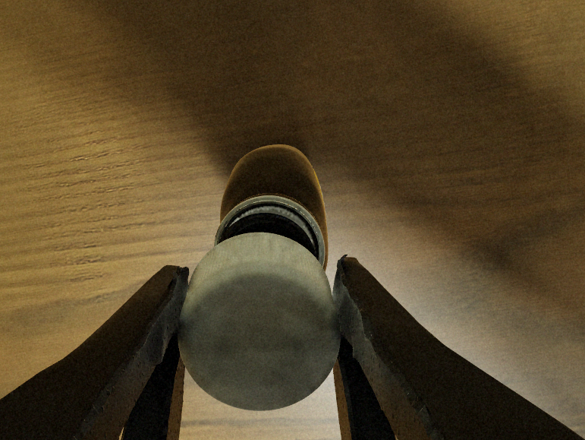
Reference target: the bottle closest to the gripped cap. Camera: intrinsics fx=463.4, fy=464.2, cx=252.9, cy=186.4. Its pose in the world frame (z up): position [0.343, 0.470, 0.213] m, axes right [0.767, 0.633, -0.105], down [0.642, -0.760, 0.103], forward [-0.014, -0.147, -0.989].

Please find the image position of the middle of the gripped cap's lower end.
[259, 300]

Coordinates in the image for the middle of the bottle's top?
[264, 264]

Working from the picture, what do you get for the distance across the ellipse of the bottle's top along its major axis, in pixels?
104

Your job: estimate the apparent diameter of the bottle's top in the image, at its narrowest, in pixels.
99

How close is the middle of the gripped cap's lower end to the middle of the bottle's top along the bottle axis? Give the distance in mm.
14.6 mm

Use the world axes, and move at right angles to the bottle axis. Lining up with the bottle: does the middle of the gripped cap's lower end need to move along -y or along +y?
+y

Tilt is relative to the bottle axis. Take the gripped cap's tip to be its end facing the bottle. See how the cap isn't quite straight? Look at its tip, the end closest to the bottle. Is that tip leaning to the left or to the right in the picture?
Left

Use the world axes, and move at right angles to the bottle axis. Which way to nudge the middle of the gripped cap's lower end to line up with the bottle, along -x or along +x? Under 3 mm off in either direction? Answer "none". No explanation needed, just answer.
none

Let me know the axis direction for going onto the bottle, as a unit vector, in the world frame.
[0.00, 0.00, -1.00]

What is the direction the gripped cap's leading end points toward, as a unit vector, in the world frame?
[-0.14, 0.02, -0.99]

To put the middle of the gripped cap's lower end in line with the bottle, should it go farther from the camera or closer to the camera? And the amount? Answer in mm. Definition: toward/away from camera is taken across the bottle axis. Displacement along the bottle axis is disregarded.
3.6 mm closer

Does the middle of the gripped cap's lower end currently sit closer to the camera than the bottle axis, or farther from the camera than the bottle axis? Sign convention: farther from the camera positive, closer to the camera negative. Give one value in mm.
3.6

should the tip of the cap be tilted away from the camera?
yes
